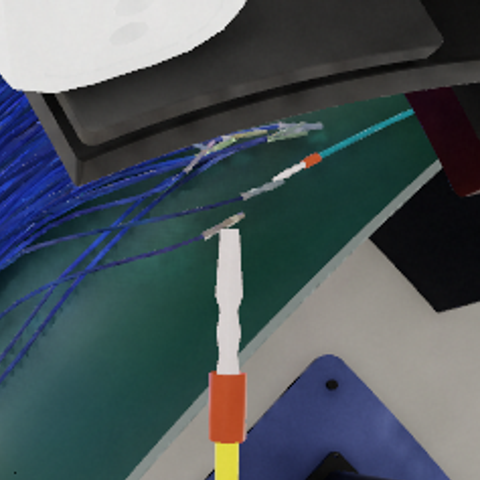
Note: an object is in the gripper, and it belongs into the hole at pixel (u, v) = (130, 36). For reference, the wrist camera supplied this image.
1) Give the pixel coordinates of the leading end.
(229, 229)
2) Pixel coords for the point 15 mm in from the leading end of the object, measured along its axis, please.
(227, 408)
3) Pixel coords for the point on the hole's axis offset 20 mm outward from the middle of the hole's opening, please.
(249, 258)
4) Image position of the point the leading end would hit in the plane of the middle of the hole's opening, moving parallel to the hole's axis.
(145, 70)
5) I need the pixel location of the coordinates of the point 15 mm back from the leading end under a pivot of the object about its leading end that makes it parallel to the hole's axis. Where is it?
(307, 396)
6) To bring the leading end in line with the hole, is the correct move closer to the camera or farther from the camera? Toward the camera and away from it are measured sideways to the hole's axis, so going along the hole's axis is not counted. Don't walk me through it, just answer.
Closer
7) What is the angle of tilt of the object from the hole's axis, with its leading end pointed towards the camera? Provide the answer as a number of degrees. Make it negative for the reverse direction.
5
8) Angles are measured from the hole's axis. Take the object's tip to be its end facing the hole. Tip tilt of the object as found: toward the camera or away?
As found, the tip is tilted 5° toward the camera.
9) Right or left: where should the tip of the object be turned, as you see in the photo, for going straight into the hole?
left
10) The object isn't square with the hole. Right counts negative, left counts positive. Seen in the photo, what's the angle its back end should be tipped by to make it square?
-26°
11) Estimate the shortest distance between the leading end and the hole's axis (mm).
6.9 mm
